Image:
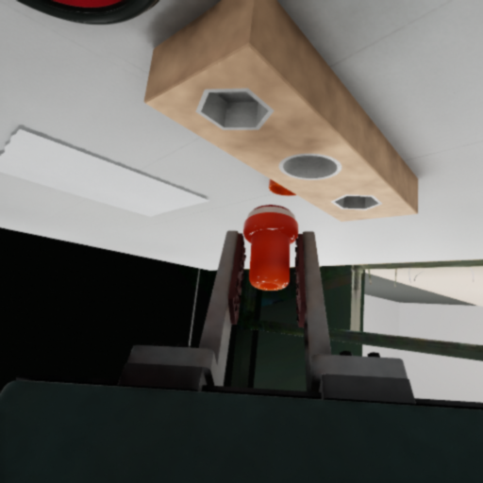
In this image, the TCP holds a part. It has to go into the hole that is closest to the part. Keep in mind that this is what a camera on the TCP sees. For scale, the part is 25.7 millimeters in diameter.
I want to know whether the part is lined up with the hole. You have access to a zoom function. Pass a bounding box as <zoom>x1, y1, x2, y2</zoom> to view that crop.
<zoom>160, 90, 400, 330</zoom>
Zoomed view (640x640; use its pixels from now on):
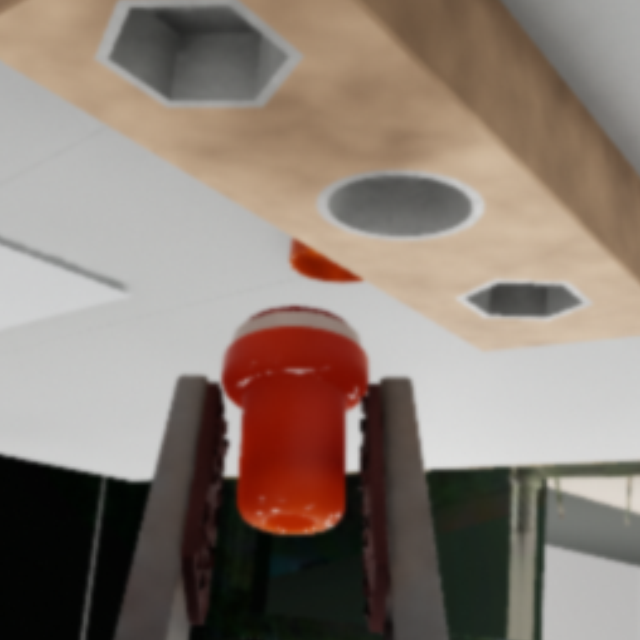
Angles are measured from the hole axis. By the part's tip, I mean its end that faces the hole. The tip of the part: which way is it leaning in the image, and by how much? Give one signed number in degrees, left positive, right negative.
4°
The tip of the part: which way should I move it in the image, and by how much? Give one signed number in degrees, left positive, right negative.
-4°
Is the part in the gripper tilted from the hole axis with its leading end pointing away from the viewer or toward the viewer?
away
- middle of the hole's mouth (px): (398,208)
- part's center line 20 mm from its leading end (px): (292,437)
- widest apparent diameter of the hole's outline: 145 px
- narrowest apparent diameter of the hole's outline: 60 px
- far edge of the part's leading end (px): (297,363)
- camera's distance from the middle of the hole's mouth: 18.0 cm
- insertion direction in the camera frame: [0.11, -0.97, 0.21]
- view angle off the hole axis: 65°
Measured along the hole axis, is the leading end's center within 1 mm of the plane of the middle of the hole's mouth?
no
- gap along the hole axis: 26.6 mm
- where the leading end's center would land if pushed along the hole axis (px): (308,198)
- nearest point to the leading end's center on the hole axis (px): (389,345)
